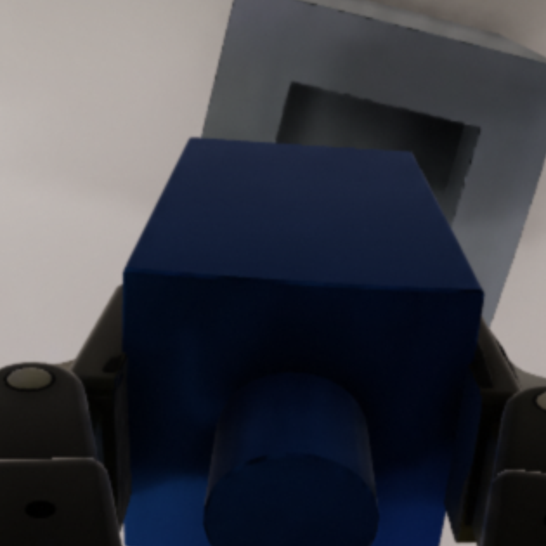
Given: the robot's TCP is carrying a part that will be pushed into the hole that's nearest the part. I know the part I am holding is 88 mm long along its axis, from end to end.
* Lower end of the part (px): (293, 249)
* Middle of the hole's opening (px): (361, 197)
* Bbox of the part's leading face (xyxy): [180, 136, 413, 352]
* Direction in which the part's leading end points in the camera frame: [0.03, -0.16, 0.99]
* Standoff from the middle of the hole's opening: 52.5 mm
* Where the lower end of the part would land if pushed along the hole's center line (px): (293, 179)
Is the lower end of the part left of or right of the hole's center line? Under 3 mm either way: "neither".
Left
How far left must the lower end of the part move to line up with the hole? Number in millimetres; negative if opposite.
-17.0
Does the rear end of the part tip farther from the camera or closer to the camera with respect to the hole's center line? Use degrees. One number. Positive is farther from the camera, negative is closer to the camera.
0.1
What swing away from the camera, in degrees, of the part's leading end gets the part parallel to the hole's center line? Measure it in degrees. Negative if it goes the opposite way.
0.1
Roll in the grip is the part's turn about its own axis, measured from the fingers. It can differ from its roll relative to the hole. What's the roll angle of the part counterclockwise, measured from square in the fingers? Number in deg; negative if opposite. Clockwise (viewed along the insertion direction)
-1.3
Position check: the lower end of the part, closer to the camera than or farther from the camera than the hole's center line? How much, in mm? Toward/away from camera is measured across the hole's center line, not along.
Closer, 7.4 mm
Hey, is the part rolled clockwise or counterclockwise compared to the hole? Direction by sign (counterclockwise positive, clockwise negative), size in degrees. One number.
10.0
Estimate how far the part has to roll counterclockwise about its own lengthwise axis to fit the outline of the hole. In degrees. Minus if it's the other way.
-10.0
